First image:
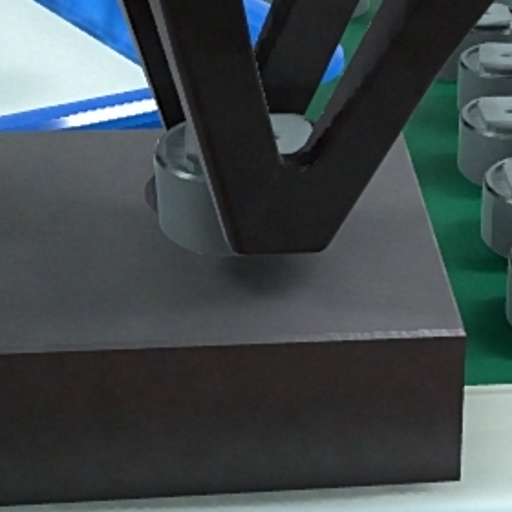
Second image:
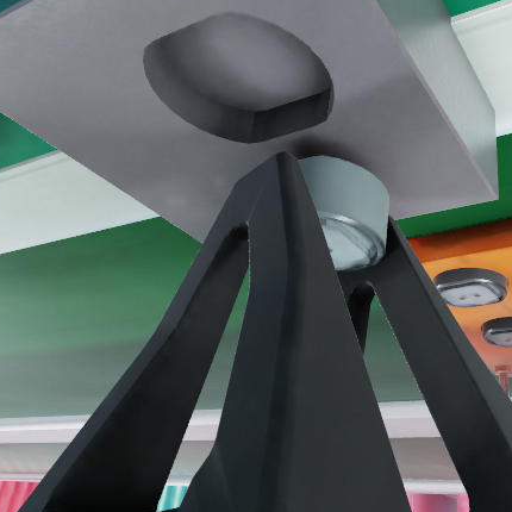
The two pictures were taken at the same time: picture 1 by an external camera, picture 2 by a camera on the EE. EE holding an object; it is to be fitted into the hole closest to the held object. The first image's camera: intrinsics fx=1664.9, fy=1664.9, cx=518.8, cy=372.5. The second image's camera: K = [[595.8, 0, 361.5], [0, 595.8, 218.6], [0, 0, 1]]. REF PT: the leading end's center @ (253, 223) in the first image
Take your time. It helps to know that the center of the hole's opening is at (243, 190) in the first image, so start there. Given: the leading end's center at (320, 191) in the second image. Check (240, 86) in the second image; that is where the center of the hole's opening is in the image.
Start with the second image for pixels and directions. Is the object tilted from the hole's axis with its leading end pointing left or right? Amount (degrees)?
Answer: 0°
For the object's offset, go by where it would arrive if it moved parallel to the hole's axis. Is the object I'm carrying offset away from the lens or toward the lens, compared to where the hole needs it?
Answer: It's offset away from the lens.
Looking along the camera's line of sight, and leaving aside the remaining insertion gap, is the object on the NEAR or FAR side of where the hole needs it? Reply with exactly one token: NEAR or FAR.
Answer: FAR
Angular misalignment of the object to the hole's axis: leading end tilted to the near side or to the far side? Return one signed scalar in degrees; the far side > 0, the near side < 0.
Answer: -1
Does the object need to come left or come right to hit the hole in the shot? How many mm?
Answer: Left, 17.9 mm
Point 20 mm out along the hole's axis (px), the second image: (218, 182)
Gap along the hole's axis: 6.0 mm
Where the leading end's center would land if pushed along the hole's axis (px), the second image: (323, 166)
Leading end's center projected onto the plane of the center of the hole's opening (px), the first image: (254, 258)
